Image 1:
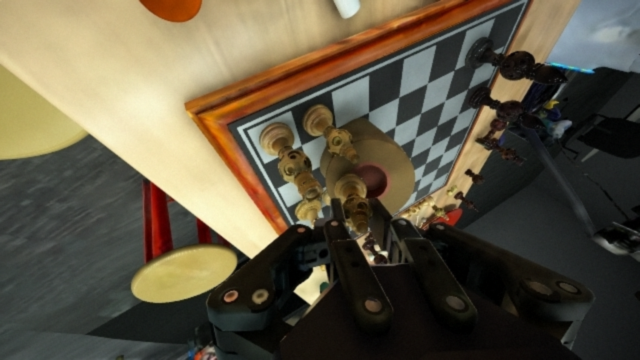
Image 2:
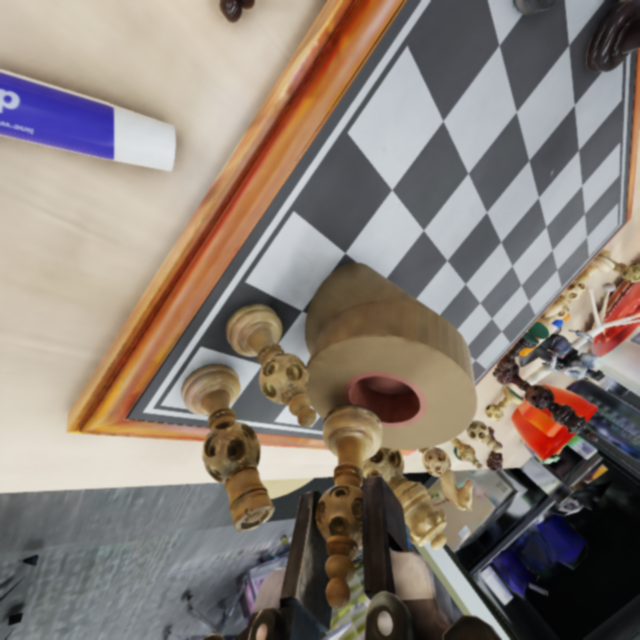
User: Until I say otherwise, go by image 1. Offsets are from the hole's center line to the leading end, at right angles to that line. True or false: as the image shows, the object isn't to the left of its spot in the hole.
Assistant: False
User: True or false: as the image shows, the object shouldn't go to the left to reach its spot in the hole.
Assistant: True
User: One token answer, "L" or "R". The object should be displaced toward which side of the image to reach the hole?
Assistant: R
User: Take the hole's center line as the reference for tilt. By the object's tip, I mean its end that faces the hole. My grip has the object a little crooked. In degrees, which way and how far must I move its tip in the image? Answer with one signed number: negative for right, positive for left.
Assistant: -9°
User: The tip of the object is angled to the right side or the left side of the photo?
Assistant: It is angled to the left side.
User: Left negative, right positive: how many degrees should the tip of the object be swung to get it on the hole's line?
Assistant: 9°
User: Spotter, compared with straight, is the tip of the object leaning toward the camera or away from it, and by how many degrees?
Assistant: Away from the camera, 3°
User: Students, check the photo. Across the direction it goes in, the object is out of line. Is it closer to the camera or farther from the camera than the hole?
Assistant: Farther
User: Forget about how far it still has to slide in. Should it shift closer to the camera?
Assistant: Yes
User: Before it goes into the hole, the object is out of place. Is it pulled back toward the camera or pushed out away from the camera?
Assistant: Pushed out
